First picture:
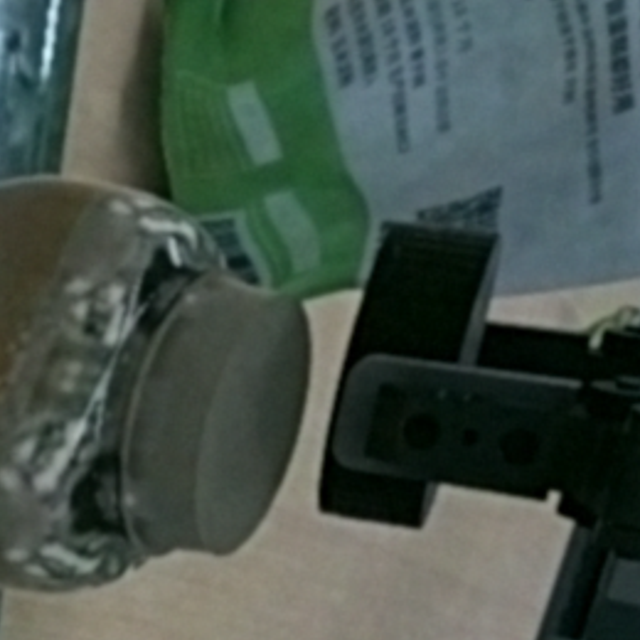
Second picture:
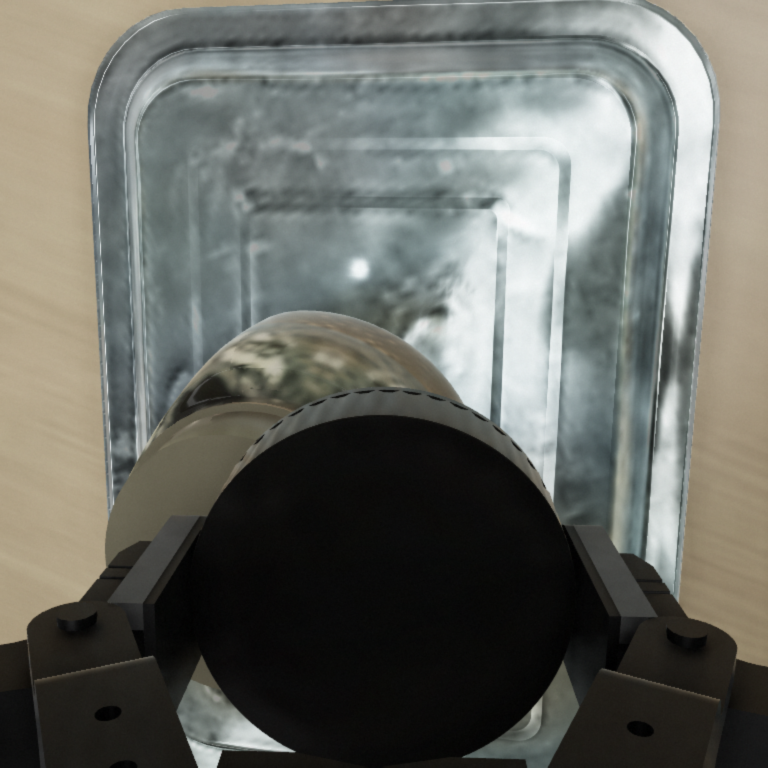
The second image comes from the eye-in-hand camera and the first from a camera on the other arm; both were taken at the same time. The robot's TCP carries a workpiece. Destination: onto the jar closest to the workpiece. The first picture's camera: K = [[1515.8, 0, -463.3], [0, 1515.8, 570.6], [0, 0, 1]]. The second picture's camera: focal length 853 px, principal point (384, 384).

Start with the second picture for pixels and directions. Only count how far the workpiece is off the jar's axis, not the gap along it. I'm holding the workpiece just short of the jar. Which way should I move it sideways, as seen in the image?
Left.
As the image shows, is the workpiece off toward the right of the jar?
Yes
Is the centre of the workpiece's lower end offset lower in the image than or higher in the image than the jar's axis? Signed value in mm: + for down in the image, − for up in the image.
-9
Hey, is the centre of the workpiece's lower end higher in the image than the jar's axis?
yes
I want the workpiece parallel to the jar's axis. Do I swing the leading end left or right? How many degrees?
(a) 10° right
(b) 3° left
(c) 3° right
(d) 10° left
a
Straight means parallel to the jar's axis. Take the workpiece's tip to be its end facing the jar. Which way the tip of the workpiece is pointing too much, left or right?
It points too much to the left.
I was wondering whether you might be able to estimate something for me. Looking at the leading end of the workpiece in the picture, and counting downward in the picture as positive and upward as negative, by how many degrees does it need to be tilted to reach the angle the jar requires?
+2°
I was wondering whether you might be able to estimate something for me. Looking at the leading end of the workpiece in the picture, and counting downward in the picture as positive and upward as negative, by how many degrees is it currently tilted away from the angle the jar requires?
-2°
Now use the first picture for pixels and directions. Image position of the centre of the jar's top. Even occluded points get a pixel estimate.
(256, 427)
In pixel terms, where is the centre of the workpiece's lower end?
(358, 370)
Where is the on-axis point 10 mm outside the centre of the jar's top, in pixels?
(306, 437)
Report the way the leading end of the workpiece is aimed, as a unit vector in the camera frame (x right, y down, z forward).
[-0.82, -0.23, 0.53]
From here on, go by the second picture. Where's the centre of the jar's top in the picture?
(230, 567)
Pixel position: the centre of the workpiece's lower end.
(385, 554)
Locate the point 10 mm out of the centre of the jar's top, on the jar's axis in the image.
(210, 588)
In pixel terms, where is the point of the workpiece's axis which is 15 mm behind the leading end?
(383, 591)
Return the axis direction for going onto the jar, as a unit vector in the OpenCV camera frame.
[0.20, -0.19, 0.96]
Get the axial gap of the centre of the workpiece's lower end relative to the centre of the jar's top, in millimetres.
7 mm
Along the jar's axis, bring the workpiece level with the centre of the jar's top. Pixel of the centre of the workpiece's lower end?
(392, 540)
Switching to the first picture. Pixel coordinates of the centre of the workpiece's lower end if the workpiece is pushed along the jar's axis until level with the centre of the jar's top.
(323, 364)
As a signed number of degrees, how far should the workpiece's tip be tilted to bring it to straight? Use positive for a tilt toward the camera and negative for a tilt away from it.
-10°
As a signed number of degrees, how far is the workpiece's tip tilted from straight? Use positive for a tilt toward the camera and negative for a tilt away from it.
+10°
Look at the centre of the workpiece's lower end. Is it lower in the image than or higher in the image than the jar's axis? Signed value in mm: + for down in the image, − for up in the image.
-15
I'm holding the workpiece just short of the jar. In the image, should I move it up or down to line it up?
down
